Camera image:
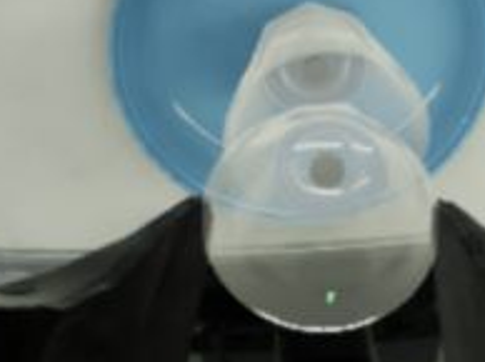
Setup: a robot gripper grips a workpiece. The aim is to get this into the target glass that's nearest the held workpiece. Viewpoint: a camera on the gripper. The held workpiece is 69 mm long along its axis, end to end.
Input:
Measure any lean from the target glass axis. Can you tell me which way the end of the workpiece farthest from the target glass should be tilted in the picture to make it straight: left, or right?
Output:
Right

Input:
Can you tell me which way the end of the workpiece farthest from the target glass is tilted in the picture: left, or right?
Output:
Left

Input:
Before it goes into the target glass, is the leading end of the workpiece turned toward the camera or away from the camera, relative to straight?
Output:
away

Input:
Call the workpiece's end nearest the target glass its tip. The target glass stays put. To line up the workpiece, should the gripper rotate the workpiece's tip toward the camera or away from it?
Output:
Rotate the tip 20° toward the camera.

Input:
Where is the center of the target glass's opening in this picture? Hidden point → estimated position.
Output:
(328, 144)

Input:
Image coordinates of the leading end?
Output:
(328, 161)

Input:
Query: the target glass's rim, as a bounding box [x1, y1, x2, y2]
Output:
[228, 52, 424, 220]

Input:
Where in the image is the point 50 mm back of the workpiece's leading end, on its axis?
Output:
(322, 206)

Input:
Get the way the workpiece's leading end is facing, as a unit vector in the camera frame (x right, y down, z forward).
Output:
[-0.03, -0.17, 0.99]

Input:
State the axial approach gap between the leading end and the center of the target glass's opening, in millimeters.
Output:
11.2 mm

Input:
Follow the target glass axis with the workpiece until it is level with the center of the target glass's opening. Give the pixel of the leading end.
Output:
(326, 145)

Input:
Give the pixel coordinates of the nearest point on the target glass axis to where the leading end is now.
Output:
(331, 159)
